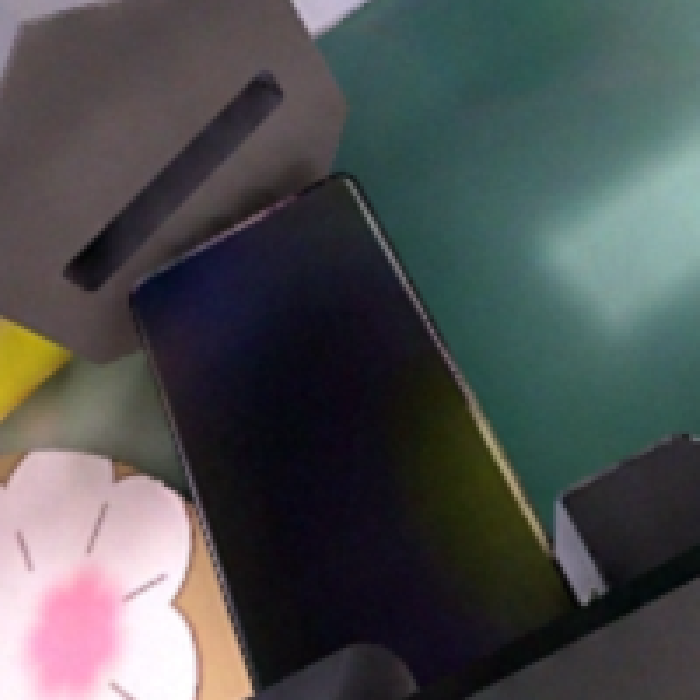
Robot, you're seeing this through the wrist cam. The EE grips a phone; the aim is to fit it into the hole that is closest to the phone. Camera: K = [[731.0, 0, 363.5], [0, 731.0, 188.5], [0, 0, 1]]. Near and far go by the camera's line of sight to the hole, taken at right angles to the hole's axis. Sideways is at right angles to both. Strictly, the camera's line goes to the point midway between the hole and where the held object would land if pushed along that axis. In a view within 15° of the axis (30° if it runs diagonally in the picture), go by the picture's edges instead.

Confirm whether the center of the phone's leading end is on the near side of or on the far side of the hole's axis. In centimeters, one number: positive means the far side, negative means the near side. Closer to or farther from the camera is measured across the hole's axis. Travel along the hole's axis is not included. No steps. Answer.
1.89
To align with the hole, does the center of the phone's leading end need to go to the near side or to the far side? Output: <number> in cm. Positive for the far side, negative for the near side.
-1.89
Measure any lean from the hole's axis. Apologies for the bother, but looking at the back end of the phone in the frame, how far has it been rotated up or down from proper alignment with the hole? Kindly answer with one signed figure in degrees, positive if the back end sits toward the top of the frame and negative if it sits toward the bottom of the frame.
-22°
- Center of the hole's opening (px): (180, 179)
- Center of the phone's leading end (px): (240, 229)
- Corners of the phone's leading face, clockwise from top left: (127, 281), (341, 166), (349, 180), (144, 291)
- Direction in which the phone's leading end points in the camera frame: [-0.42, -0.78, 0.47]
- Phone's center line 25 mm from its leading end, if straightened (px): (297, 279)
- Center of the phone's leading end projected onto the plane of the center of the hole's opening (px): (217, 209)
